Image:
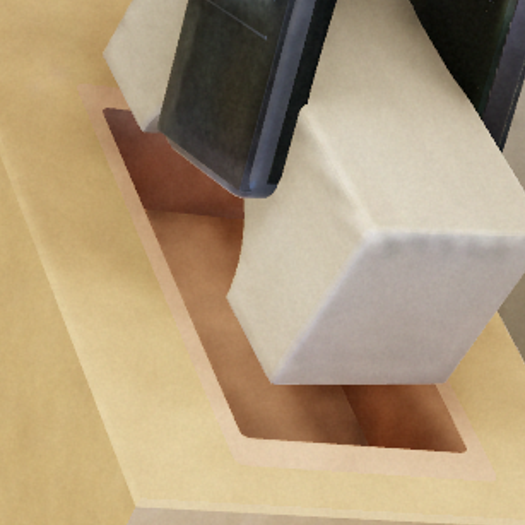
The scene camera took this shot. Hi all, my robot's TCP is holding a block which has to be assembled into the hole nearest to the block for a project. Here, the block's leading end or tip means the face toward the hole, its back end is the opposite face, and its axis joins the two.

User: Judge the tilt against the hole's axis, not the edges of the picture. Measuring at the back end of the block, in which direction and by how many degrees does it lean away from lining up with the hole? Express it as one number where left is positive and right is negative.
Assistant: -4°

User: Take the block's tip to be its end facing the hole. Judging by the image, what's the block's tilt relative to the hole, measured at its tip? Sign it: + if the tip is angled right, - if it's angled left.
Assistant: -4°

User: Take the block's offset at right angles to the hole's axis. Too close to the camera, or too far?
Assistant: Too far.

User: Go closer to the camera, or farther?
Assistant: Closer.

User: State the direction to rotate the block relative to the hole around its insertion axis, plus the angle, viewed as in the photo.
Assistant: clockwise, 8°

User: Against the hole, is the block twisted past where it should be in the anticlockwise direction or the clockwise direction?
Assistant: anticlockwise

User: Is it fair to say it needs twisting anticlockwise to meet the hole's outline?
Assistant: No

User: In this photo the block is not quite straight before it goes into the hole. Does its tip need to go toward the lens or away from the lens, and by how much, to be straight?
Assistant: Toward the lens, 3°

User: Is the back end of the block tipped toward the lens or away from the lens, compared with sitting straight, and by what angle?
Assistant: Toward the lens, 3°

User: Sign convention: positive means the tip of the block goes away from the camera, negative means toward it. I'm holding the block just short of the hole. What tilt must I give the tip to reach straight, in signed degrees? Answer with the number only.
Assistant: -3

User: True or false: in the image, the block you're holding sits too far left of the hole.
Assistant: True

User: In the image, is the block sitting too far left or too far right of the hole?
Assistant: Left
